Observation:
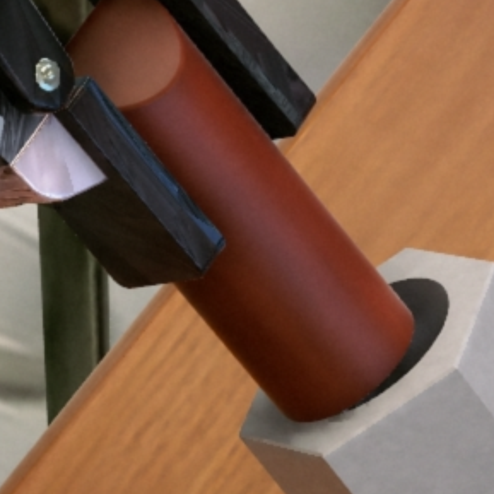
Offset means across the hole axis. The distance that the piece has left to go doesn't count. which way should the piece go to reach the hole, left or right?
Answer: right

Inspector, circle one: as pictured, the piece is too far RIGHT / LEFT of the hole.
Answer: Left

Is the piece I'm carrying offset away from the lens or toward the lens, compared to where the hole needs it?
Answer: It's offset toward the lens.

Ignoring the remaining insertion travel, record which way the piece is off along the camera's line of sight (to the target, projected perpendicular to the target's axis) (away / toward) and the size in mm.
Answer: Toward, 2.2 mm

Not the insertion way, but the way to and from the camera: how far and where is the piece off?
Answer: 2.2 mm too close to the camera
